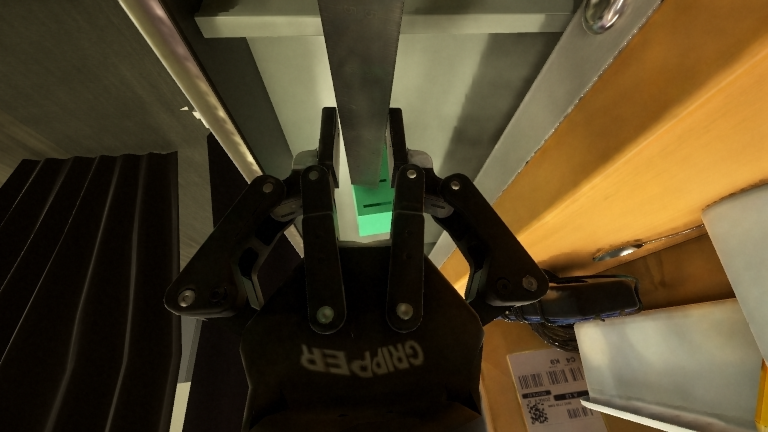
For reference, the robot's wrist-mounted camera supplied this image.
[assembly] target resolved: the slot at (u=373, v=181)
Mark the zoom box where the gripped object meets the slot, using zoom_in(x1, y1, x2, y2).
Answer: zoom_in(280, 80, 440, 240)
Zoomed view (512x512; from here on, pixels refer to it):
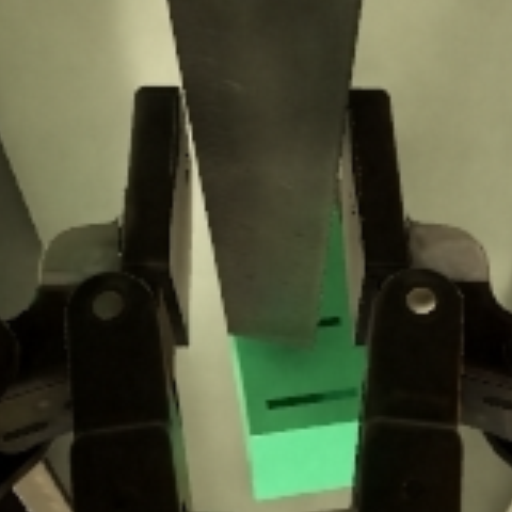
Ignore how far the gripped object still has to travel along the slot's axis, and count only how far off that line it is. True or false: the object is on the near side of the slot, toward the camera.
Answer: True
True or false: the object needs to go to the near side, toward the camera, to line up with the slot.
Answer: False
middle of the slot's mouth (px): (297, 326)
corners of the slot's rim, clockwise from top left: (253, 327), (340, 316), (341, 324), (254, 336)
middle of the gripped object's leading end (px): (271, 341)
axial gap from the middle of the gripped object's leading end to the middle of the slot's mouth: 11.1 mm
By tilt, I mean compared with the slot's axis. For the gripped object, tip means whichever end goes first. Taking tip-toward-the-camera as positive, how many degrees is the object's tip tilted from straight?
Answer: -15.6 degrees
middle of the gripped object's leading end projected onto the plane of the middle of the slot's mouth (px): (271, 361)
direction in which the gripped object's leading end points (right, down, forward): [-0.06, 0.20, 0.98]
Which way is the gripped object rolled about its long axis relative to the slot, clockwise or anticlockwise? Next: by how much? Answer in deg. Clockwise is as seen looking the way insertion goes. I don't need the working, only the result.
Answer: 20.4 degrees clockwise
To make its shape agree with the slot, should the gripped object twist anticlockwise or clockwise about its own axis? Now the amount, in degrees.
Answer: 20.4 degrees anticlockwise
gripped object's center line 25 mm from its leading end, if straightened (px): (270, 291)
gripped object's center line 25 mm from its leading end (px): (270, 313)
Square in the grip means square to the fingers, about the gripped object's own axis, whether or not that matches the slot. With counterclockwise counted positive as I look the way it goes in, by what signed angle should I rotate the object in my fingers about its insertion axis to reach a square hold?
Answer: 12.4°
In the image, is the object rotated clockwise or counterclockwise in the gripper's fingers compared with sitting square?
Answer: clockwise
